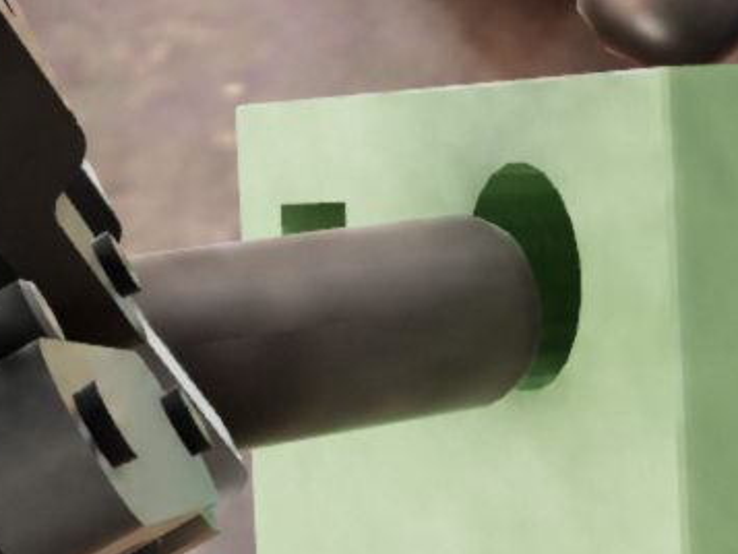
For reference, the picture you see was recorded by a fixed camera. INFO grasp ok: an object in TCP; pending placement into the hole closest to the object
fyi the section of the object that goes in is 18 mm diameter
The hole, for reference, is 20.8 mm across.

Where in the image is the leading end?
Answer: (496, 305)

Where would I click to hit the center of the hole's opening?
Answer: (522, 277)

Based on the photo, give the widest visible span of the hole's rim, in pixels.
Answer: 231

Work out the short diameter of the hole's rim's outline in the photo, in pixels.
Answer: 115

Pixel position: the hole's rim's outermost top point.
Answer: (514, 161)

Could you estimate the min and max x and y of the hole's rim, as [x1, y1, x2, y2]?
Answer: [465, 162, 581, 391]

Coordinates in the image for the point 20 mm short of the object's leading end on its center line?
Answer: (307, 335)

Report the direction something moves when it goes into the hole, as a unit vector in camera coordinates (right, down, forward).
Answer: [0.88, -0.05, 0.47]

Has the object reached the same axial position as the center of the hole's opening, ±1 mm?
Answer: yes

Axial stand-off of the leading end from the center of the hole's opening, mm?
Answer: 0.9 mm

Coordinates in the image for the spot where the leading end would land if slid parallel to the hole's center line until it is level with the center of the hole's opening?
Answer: (505, 304)

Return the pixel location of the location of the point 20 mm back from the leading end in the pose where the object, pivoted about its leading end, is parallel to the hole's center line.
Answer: (301, 318)

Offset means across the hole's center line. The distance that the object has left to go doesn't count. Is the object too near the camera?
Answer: No

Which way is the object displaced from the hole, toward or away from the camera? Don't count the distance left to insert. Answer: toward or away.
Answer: away

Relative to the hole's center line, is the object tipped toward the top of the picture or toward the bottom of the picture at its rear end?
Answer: down

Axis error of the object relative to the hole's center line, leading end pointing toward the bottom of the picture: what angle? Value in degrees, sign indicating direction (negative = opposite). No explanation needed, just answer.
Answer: -4

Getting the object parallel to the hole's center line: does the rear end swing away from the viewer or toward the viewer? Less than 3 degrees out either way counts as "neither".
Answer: neither
